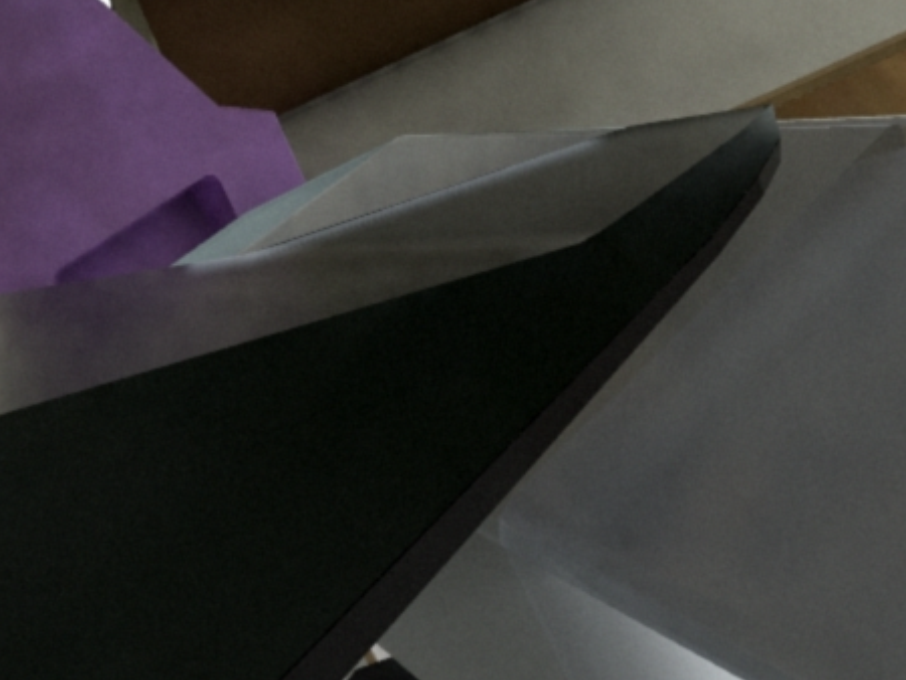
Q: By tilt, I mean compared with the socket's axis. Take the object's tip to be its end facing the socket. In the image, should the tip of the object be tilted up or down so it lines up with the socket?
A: down
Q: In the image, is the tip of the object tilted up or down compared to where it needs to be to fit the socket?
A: up
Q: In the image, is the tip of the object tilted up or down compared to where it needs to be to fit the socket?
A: up
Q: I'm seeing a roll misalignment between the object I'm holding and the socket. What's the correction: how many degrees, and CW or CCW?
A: 2.9° CW
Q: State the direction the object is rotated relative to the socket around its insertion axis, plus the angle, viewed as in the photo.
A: counterclockwise, 2.9°
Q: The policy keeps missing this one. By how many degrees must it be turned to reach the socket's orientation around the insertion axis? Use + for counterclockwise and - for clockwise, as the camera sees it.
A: -2.9°
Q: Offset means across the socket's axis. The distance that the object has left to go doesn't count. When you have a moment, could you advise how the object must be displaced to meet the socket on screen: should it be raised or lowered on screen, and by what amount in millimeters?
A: Raised, 0.7 mm
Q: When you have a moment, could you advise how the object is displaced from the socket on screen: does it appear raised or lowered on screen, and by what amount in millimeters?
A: Lowered, 0.7 mm
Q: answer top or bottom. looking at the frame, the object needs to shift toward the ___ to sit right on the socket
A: top
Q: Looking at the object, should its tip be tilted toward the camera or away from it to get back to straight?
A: toward
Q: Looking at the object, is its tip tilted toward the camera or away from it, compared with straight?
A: away
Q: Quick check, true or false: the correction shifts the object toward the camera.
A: True
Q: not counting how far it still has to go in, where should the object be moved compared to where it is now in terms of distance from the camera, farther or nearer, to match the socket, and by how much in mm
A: nearer, 1.8 mm
